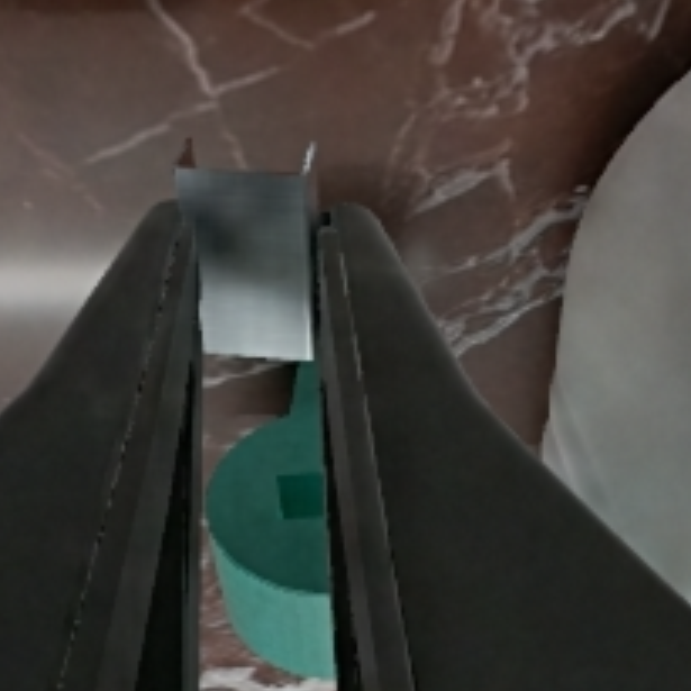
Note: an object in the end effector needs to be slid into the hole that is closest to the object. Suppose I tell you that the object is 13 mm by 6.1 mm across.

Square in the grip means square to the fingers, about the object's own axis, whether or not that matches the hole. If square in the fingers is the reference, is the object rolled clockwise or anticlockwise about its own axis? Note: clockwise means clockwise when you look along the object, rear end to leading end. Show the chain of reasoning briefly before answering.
Across its leading end, its midline runs from (201, 333) to (320, 342)
Square in the fingers, that would run from (200, 339) to (320, 335)
So it's rolled about 10° clockwise
=> Clockwise
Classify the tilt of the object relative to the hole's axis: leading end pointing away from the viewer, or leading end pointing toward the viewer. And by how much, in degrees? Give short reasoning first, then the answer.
Leading end at (260, 338)
20 mm back along its center line: (246, 183)
If it were straight, that would be at (244, 183)
The difference has a component of 0.4 px toward the viewer
At about 5.25 px/mm, that's 0.4 / 5.25 = 0.1 mm
Its rear end leans asin(0.1 / 20) = 0° that way
=> 0°
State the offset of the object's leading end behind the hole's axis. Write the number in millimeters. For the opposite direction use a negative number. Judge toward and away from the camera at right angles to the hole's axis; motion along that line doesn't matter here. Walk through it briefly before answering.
Leading end at (260, 338), hole at (333, 493)
Gap along the axis ≈ 34.1 mm
Pushed straight in, it lands at (282, 527)
Its miss has a component of 29.6 px toward the viewer
Scale that way ≈ 5.61 px/mm
Offset = 29.6 / 5.61 = 5.3 mm
=> -5.3
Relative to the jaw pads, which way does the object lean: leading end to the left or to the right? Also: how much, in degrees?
2° right
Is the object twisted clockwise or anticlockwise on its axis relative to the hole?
Clockwise
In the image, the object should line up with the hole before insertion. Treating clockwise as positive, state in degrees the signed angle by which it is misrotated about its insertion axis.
+10°
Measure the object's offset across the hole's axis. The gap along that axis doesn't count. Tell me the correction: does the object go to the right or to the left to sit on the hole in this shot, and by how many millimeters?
To the right, 7.0 millimeters
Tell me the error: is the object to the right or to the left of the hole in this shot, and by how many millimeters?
To the left, 7.0 millimeters
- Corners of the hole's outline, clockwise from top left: (276, 475), (386, 468), (392, 511), (277, 519)
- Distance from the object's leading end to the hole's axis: 8.7 mm
